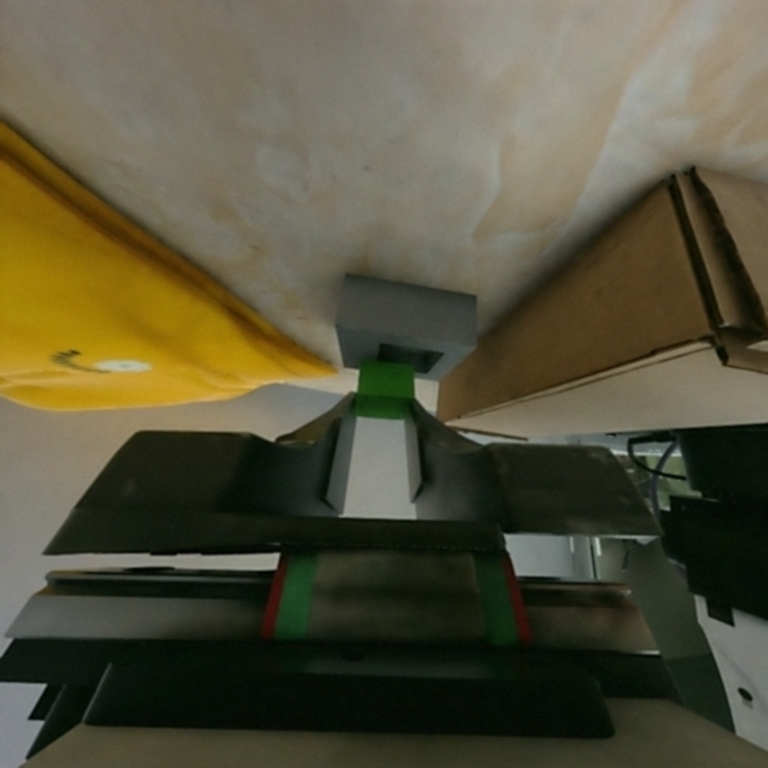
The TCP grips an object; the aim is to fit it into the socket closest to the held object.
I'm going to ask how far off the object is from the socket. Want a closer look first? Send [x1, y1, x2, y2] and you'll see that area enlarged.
[320, 320, 500, 500]
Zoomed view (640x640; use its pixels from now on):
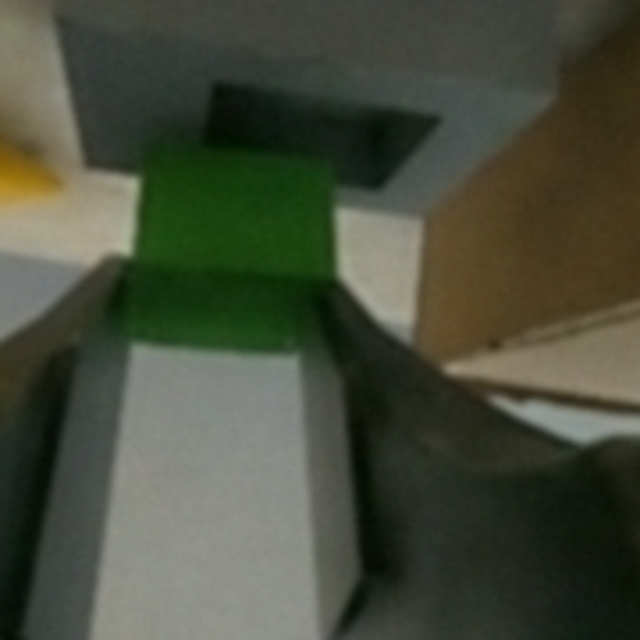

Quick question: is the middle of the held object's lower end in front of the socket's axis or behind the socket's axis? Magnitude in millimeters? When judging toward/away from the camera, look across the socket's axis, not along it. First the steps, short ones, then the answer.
Leading end at (225, 202), socket at (307, 144)
Gap along the axis ≈ 5.9 mm
Pushed straight in, it lands at (229, 171)
Its miss has a component of 36.0 px away from the viewer
Scale that way ≈ 2.2 px/mm
Offset = 36.0 / 2.2 = 16.4 mm
So: 16.4 mm behind

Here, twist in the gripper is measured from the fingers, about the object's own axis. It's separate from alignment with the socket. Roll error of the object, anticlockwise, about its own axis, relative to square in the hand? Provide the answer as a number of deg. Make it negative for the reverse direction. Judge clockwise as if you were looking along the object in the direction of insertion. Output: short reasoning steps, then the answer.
Across its leading end, its midline runs from (137, 192) to (310, 211)
Square in the fingers, that would run from (138, 200) to (313, 203)
So it's rolled about 9° clockwise
So: -9

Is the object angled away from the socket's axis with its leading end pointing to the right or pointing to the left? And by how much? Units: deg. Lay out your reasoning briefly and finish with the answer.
Leading end at (225, 202)
20 mm back along its center line: (222, 302)
If it were straight, that would be at (211, 310)
The difference has a component of 11.0 px to the right
At about 5.87 px/mm, that's 11.0 / 5.87 = 1.9 mm
Its rear end leans asin(1.9 / 20) = 5° that way, so its leading end points to the left
So: 5 degrees left

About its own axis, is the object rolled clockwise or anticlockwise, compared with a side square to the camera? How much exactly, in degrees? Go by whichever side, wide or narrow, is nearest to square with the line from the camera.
8 degrees clockwise

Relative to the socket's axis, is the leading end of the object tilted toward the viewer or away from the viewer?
Away

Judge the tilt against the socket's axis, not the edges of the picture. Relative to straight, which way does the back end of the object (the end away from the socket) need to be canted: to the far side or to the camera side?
Far side

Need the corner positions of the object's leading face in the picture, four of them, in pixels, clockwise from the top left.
(143, 139), (334, 161), (291, 252), (132, 237)

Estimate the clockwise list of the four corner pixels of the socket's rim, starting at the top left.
(212, 80), (446, 116), (380, 193), (197, 165)

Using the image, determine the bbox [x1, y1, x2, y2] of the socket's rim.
[197, 80, 446, 193]

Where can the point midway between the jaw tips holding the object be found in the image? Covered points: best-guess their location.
(214, 253)

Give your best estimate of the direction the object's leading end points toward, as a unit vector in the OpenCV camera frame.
[0.02, -0.86, 0.52]
